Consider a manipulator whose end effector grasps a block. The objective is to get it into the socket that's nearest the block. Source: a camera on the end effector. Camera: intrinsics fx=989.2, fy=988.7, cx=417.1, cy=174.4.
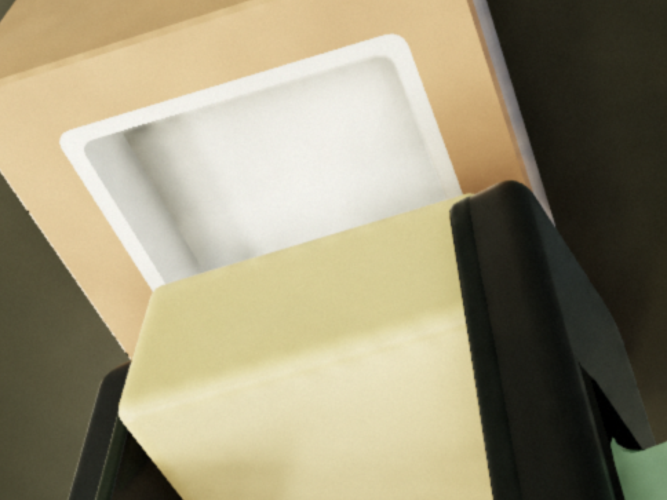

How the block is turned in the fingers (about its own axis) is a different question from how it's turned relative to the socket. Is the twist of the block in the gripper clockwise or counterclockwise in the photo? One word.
clockwise

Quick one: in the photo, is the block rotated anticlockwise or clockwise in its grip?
It's rotated clockwise in its grip.

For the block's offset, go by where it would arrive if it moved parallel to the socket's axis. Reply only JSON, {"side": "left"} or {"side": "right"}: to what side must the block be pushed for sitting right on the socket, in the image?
{"side": "left"}

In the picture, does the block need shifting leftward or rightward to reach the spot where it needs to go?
It needs shifting leftward.

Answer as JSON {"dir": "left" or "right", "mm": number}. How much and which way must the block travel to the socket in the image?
{"dir": "left", "mm": 9.0}

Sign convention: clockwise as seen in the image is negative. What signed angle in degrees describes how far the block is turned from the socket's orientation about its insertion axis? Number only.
2

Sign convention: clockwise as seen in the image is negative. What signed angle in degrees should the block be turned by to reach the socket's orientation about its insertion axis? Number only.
-2

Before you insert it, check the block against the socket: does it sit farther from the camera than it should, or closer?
Farther

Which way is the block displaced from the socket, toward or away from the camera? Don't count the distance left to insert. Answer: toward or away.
away

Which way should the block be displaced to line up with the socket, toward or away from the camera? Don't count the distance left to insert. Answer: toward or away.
toward
